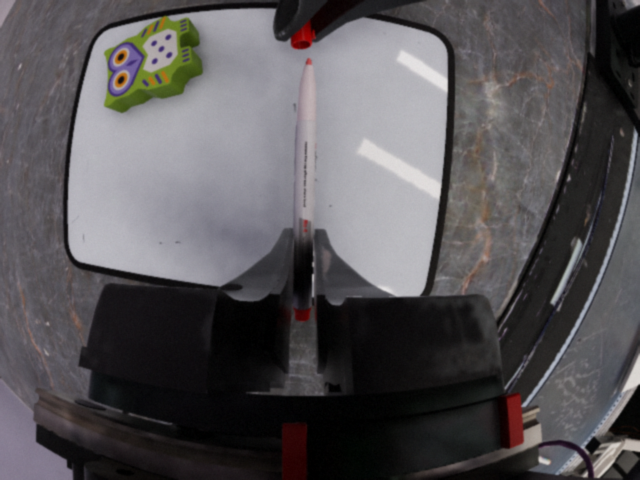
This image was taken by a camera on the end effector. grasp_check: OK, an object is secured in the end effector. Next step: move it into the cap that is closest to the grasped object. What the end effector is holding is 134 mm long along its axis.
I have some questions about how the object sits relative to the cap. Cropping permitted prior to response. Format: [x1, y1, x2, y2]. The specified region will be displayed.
[250, 20, 350, 120]
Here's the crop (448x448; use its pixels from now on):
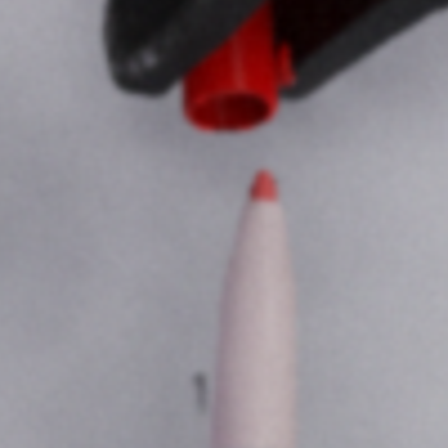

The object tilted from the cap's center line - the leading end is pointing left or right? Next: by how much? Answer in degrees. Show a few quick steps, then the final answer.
Leading end at (264, 171)
20 mm back along its center line: (257, 341)
If it were straight, that would be at (278, 337)
The difference has a component of 20.7 px left
At about 9.6 px/mm, that's 20.7 / 9.6 = 2.2 mm
Its tail end leans asin(2.2 / 20) = 6° that way, so its leading end points right
Answer: right, 6 degrees

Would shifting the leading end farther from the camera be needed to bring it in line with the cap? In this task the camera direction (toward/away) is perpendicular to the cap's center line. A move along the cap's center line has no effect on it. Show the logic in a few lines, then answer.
Leading end at (264, 171), cap at (231, 111)
Gap along the axis ≈ 10.2 mm
Pushed straight in, it lands at (258, 94)
Its miss has a component of 15.5 px closer to the camera
Scale that way ≈ 4.12 px/mm
Offset = 15.5 / 4.12 = 3.8 mm
Answer: yes
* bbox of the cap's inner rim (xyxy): [191, 93, 270, 129]
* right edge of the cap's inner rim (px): (270, 108)
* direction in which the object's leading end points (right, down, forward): [0.03, -0.97, -0.25]
